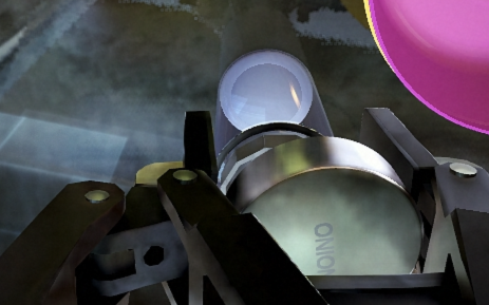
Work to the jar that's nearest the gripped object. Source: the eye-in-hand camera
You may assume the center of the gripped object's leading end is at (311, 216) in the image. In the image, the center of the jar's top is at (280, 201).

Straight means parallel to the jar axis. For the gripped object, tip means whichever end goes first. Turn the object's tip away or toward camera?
away
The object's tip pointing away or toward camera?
toward
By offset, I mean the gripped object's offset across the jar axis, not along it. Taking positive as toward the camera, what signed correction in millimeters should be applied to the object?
-17 mm
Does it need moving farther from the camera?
Yes.
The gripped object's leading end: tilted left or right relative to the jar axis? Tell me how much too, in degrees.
left, 6 degrees
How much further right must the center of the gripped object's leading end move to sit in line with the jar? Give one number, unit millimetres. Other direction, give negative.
-7
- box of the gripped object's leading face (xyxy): [220, 135, 403, 287]
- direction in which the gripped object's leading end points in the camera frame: [-0.02, -0.43, 0.90]
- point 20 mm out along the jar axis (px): (285, 240)
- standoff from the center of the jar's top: 35 mm
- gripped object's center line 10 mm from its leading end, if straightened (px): (317, 242)
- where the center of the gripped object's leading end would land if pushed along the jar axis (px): (296, 149)
